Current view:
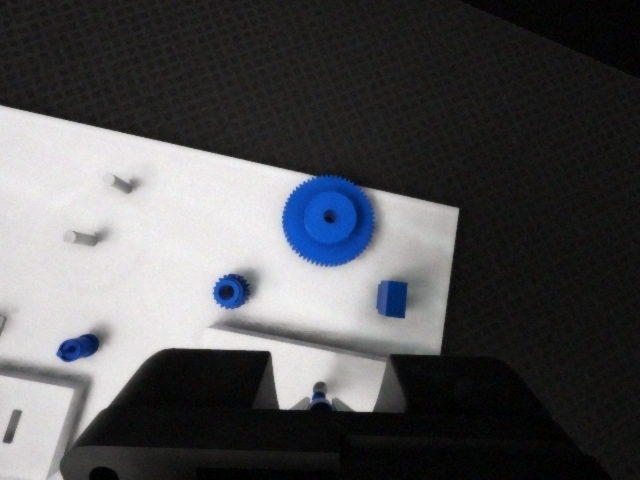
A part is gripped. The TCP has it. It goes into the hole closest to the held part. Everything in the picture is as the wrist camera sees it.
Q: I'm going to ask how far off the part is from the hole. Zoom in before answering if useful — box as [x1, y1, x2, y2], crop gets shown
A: [250, 350, 350, 450]
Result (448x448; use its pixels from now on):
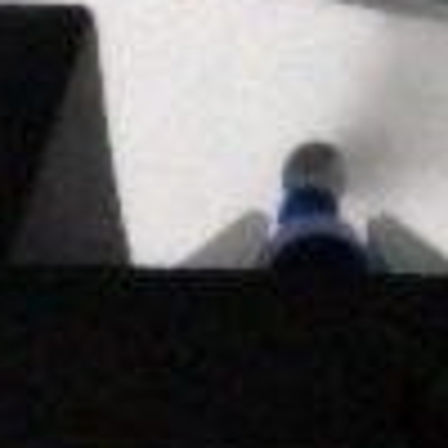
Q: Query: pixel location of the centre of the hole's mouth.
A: (316, 177)
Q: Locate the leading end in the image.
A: (308, 218)
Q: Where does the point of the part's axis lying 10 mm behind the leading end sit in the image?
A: (311, 243)
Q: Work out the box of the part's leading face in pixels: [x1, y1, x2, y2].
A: [277, 184, 339, 253]
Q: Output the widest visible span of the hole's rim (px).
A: 72
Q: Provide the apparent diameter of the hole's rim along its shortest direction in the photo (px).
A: 66
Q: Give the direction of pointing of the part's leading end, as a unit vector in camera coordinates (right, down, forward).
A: [-0.05, 0.24, 0.97]
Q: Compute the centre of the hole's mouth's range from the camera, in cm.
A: 19.3 cm
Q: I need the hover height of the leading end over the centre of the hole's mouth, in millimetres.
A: 7.3
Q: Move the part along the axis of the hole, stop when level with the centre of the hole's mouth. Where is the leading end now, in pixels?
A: (304, 196)
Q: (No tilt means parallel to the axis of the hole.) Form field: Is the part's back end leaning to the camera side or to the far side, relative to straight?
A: The back end leans 6° to the camera side.
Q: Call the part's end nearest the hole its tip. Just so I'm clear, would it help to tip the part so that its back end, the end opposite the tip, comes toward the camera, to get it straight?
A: No
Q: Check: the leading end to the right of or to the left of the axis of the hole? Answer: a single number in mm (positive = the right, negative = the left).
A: -2.1
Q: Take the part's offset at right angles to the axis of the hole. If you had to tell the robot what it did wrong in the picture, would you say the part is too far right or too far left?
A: I'd say it's too far left.
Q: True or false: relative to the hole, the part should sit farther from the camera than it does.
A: False
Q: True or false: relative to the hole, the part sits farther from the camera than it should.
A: True
